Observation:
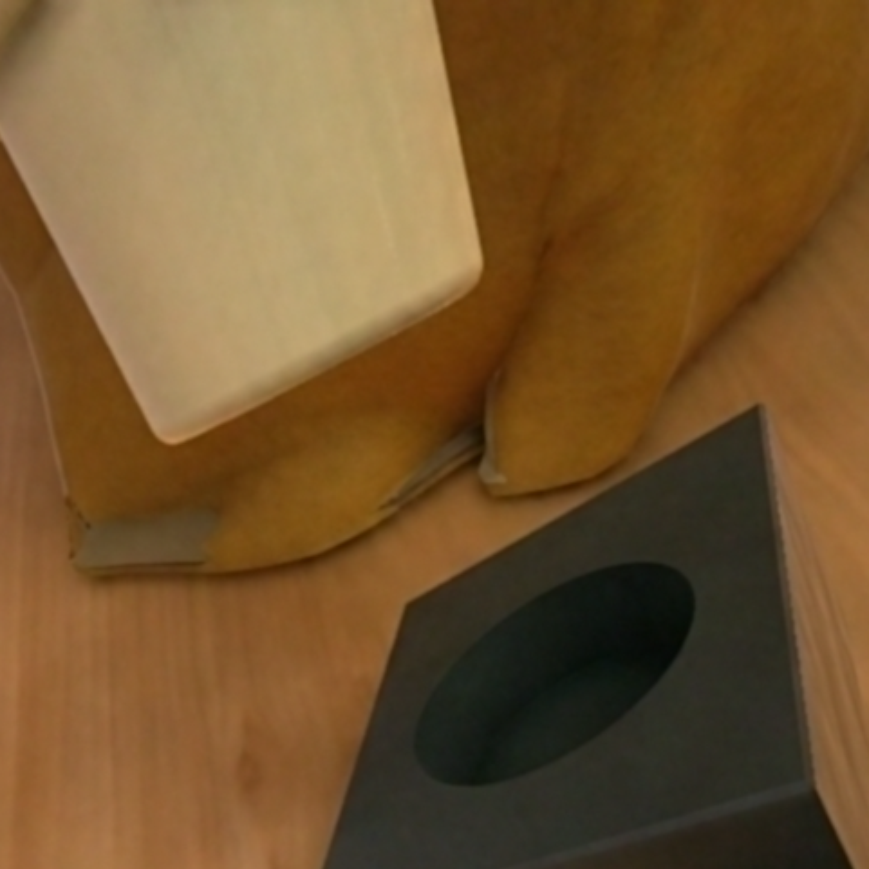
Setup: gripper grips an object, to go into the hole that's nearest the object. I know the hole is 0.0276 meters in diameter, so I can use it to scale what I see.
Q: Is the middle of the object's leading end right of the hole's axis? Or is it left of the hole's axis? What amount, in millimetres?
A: Left, 1.5 mm

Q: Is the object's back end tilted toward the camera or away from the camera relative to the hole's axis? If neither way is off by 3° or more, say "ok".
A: Away

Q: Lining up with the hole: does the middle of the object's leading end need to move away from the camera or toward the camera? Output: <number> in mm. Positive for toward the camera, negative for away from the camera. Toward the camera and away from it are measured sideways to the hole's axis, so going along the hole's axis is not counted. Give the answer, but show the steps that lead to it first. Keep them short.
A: Leading end at (316,370), hole at (540,672)
Gap along the axis ≈ 31.9 mm
Pushed straight in, it lands at (530,688)
Its miss has a component of 8.1 px toward the camera
Scale that way ≈ 5.37 px/mm
Offset = 8.1 / 5.37 = 1.5 mm
Final answer: -1.5

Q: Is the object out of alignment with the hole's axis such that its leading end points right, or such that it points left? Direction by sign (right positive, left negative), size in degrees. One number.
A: -15
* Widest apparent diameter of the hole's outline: 327 px
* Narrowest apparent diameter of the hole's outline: 149 px
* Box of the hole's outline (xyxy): [414, 562, 695, 786]
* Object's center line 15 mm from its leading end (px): (225,112)
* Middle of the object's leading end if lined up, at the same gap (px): (331,351)
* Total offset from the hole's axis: 2.1 mm
